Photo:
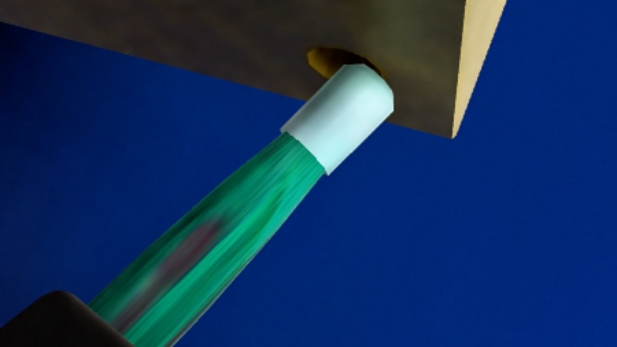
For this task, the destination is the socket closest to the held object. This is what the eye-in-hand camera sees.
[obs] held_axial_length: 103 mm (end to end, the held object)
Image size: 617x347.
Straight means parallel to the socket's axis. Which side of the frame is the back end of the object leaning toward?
Left

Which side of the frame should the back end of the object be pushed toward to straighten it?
Right

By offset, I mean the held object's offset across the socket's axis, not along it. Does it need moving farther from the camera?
Yes.

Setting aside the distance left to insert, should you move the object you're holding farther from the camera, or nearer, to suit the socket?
Farther

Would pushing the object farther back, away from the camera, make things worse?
No

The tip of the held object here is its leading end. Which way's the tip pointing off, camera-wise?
Toward the camera.

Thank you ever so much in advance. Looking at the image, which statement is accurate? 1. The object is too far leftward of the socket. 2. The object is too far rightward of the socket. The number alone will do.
2

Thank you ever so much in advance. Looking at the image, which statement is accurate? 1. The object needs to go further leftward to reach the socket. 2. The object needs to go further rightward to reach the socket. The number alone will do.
1
